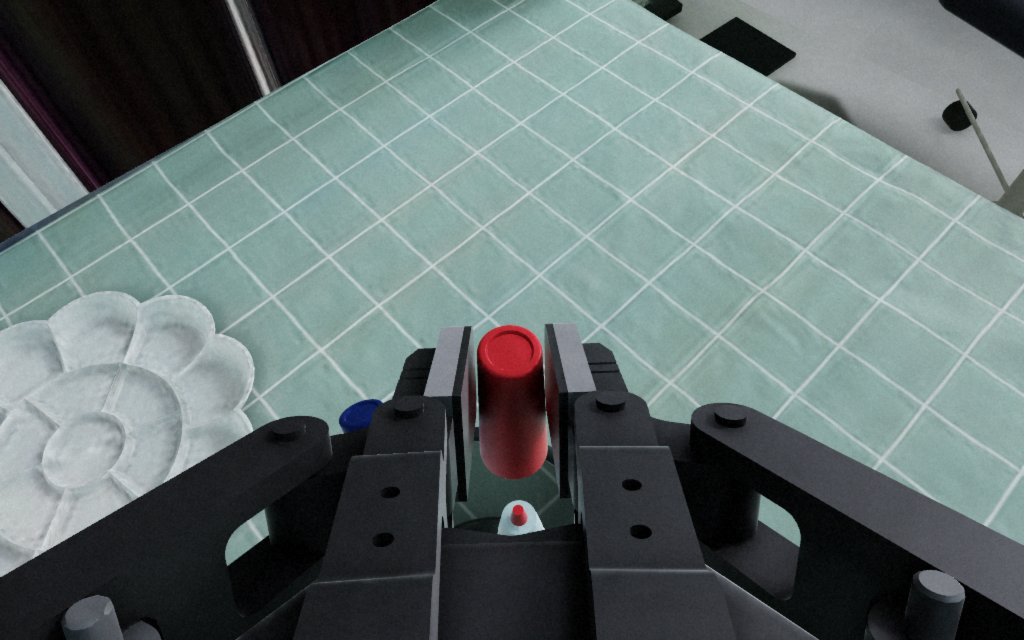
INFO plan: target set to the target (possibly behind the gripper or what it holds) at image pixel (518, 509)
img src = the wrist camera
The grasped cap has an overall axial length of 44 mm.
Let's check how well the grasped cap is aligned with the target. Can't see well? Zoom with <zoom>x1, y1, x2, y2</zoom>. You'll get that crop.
<zoom>440, 370, 600, 530</zoom>
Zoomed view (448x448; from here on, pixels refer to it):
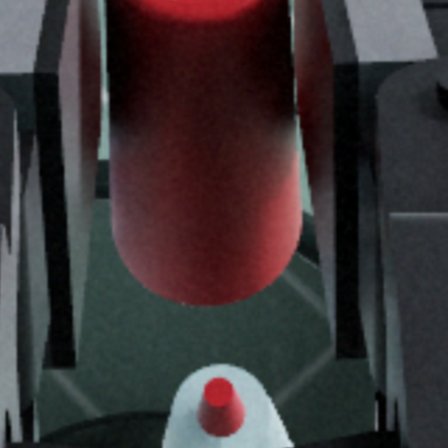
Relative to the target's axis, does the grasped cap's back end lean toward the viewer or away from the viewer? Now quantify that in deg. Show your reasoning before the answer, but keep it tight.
If it were straight, the grasped cap would be seen about 22° from end-on
It's seen about 26° from end-on
Its back end leans 26 - 22 = 4° away from the viewer, so its lower end points toward the viewer
=> 4 degrees away
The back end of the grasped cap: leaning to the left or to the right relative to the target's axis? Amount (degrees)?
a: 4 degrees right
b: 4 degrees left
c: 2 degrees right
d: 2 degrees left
c
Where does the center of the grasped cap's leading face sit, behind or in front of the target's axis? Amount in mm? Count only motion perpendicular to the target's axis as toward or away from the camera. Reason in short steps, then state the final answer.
Lower end at [206, 218], target at [218, 391]
Gap along the axis ≈ 23.9 mm
Pushed straight on, it lands at [216, 310]
Its miss has a component of 81.4 px away from the viewer
Scale that way ≈ 9.81 px/mm
Offset = 81.4 / 9.81 = 8.3 mm
=> 8.3 mm behind
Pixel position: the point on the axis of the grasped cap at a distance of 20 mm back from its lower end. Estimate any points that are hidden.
[201, 109]
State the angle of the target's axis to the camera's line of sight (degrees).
18
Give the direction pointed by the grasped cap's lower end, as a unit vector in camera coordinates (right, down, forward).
[0.02, 0.60, 0.80]
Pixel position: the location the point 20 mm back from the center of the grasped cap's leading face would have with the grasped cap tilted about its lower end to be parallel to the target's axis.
[196, 124]
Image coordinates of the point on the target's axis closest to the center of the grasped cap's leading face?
[208, 307]
